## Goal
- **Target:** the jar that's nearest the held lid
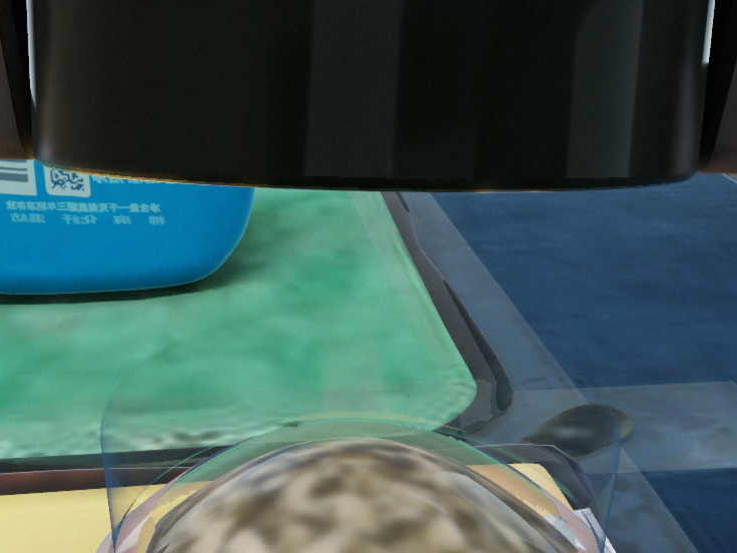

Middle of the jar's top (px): [358, 484]
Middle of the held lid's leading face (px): [362, 165]
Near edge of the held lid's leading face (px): [362, 192]
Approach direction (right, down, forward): [0.00, 0.88, 0.47]
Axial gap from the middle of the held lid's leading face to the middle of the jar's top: 39.6 mm
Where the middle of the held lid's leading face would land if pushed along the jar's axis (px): [356, 486]
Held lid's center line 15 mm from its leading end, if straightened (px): [365, 10]
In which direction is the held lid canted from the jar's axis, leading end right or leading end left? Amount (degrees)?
Left, 1 degree
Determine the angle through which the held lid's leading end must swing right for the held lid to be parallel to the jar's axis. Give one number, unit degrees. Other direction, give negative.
+1
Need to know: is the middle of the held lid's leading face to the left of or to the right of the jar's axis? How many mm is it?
Left, 0.2 mm
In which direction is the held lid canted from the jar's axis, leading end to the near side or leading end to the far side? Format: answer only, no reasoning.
Near side
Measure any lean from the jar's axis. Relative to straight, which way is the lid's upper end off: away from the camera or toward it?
Its upper end is off away from the camera.
